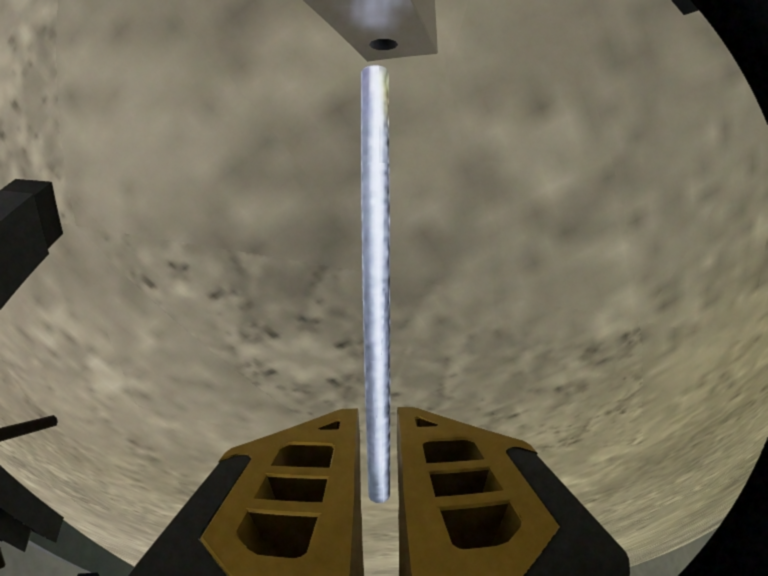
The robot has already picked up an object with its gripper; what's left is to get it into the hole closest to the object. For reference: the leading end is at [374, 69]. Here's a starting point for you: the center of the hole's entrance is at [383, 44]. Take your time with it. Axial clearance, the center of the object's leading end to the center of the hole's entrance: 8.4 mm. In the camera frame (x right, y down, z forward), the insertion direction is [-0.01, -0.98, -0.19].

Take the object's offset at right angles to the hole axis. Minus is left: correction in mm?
2.1 mm
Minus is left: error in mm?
-2.1 mm
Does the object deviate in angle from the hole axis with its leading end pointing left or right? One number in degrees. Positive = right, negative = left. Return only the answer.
0
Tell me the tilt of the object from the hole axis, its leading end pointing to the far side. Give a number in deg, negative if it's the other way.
-1
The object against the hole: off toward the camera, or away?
toward the camera
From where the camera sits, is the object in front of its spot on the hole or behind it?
in front
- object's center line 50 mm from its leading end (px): [376, 286]
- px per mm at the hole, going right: 4.2
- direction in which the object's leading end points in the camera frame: [-0.01, -0.98, -0.20]
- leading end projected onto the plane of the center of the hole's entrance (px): [374, 37]
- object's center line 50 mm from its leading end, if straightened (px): [377, 287]
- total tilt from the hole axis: 1°
